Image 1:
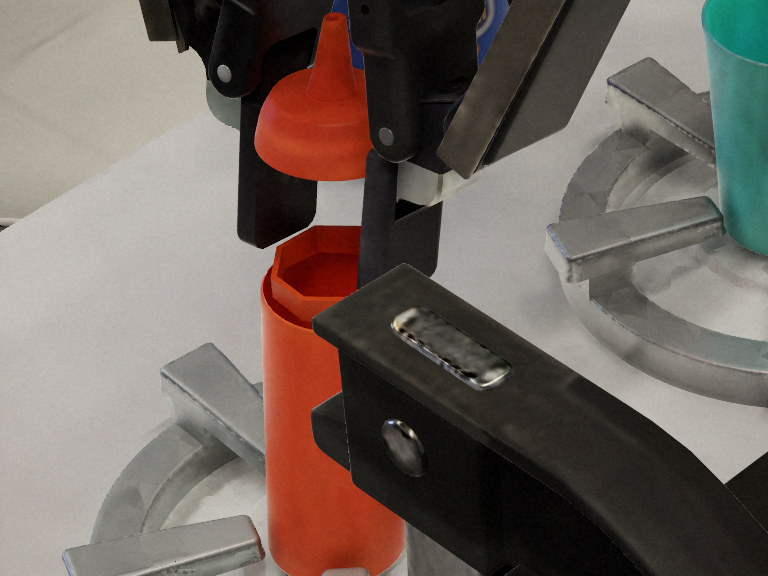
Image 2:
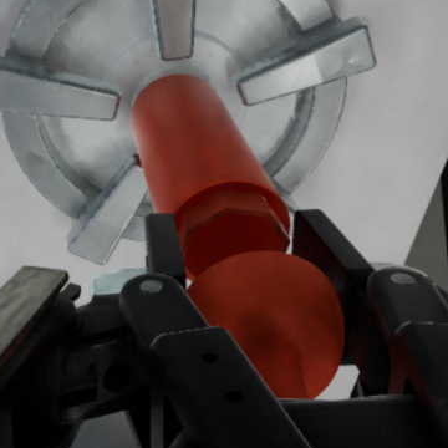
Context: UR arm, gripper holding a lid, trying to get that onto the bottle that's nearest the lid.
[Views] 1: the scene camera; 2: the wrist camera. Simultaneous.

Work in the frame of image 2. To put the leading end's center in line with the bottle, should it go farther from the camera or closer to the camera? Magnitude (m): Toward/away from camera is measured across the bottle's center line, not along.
farther, 0.006 m
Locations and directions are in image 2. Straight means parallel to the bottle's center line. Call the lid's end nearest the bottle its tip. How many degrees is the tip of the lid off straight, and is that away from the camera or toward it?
7.6°, away from the camera
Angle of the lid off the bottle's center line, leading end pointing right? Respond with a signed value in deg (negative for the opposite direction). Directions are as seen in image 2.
0.1
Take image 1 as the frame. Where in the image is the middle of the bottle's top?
[332, 262]
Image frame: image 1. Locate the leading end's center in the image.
[332, 143]
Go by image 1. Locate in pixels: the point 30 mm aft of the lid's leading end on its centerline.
[328, 26]
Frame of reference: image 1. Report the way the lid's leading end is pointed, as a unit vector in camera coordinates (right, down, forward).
[0.02, 0.84, 0.54]
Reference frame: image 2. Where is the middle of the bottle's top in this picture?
[234, 253]
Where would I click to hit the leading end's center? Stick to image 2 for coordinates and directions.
[256, 321]
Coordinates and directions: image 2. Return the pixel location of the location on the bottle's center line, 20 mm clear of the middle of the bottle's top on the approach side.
[252, 308]
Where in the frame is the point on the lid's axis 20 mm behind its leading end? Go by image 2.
[278, 389]
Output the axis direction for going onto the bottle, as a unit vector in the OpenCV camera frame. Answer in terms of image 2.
[-0.07, -0.49, 0.87]
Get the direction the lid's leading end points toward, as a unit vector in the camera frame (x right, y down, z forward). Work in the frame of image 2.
[-0.03, -0.38, 0.92]
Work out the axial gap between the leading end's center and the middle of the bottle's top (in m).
0.030 m
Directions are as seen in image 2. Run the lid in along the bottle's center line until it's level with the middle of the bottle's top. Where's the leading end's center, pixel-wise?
[228, 235]
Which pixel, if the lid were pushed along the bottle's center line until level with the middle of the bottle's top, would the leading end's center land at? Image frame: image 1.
[342, 246]
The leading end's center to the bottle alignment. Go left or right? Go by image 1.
left
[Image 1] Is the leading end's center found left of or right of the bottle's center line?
right
